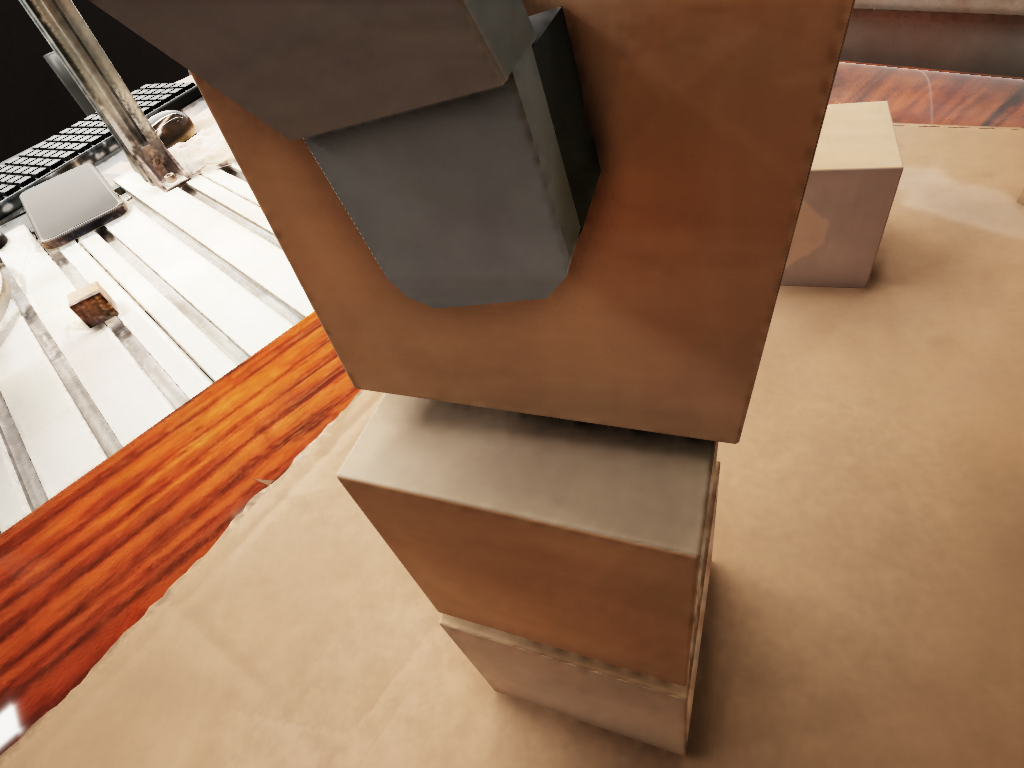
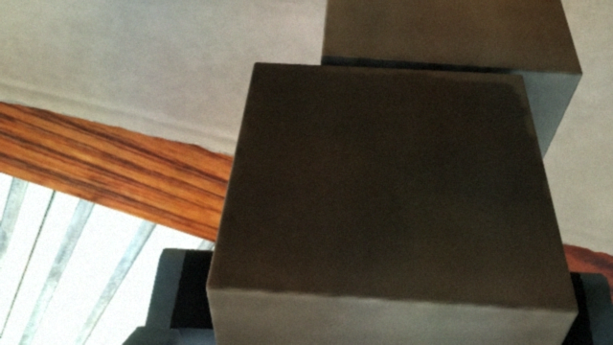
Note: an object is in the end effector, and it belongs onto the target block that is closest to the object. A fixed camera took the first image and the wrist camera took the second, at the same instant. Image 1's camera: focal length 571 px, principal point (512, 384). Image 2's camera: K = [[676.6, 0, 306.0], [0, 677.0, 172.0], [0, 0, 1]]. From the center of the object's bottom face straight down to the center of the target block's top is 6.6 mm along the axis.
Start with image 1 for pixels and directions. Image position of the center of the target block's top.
(548, 370)
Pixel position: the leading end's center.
(568, 293)
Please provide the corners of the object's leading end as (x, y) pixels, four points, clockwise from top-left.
(467, 202), (750, 212), (738, 446), (353, 390)
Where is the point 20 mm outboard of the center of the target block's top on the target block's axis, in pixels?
(529, 281)
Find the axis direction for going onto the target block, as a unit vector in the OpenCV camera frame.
[0.20, 0.66, 0.72]
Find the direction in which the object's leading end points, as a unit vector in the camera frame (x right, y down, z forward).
[0.14, 0.66, 0.74]
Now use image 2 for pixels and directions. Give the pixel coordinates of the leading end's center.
(376, 166)
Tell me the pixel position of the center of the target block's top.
(428, 153)
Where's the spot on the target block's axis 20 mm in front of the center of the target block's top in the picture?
(432, 216)
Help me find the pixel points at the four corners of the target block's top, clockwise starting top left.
(318, 53), (585, 73), (513, 231), (308, 215)
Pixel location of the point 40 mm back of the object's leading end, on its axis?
(375, 304)
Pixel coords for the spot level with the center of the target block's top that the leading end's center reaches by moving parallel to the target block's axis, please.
(376, 147)
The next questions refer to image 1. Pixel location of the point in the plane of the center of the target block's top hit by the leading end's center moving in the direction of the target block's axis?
(573, 320)
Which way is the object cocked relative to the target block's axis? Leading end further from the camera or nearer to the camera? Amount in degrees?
further, 1 degree
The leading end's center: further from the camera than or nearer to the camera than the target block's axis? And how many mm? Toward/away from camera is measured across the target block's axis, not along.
further, 11.8 mm
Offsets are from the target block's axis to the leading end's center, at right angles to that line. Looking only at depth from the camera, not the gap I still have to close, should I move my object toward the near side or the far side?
Toward the near side.
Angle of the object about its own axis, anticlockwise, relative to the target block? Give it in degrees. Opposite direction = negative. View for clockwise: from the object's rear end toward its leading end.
2
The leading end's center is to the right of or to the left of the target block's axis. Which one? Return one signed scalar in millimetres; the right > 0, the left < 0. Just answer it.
6.1
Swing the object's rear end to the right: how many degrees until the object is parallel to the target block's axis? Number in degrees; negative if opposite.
-3
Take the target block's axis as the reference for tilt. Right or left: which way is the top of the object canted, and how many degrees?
Right, 3 degrees
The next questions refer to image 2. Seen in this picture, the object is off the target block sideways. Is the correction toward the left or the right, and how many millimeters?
Toward the right, 12.9 mm
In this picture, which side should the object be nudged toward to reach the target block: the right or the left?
It should be nudged toward the right.
